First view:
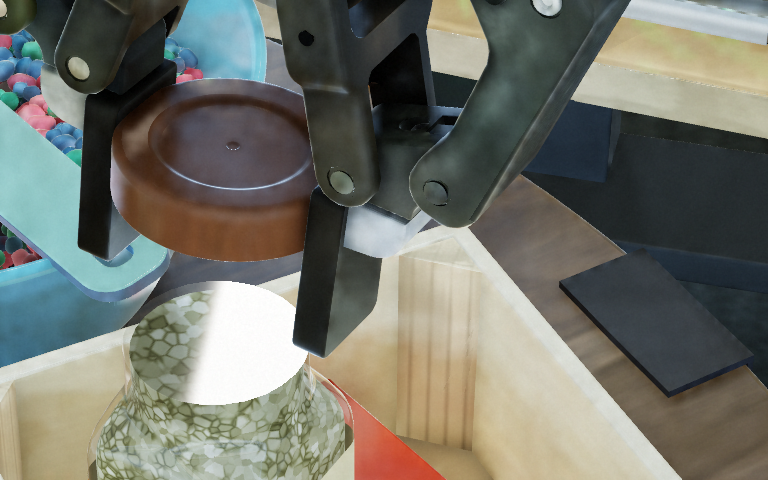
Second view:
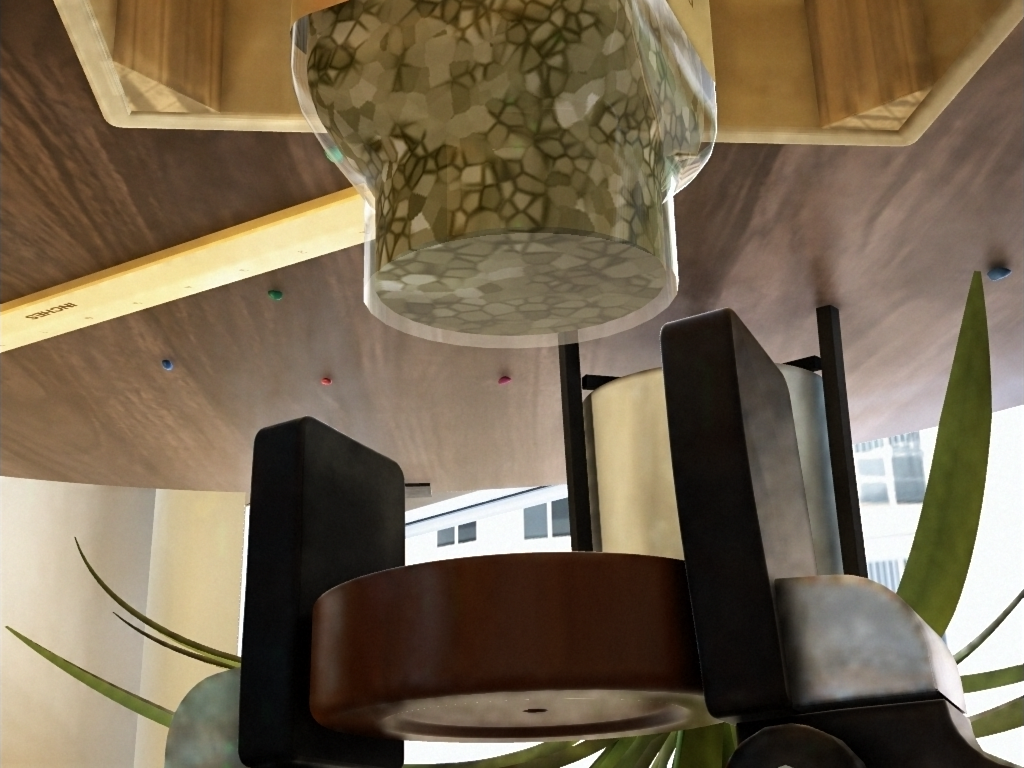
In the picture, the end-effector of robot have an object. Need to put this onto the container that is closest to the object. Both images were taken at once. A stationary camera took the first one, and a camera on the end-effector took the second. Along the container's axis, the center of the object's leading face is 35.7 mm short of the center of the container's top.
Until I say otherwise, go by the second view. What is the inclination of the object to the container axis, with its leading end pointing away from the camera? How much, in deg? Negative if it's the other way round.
6

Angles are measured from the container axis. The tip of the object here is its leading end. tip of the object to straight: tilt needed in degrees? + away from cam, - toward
-6°

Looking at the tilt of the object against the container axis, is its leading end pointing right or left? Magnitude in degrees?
0 deg

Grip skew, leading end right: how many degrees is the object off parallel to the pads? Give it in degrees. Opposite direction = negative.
2

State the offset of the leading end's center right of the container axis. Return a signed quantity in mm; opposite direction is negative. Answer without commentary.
0.2

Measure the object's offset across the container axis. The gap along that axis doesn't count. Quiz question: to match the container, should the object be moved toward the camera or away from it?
Away from it

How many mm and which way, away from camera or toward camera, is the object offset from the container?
4.0 mm toward the camera.
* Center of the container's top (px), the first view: (216, 340)
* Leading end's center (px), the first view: (229, 192)
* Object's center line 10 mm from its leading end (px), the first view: (233, 148)
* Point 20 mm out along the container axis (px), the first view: (213, 262)
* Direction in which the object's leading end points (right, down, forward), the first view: [-0.09, 0.80, 0.59]
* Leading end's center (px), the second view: (531, 604)
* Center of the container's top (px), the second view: (520, 298)
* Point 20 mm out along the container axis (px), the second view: (525, 466)
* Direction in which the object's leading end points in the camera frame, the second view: [-0.02, -0.92, 0.39]
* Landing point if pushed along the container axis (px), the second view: (521, 285)
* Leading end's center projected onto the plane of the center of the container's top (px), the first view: (233, 333)

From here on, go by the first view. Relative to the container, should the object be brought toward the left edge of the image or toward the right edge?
It should be brought toward the left edge.
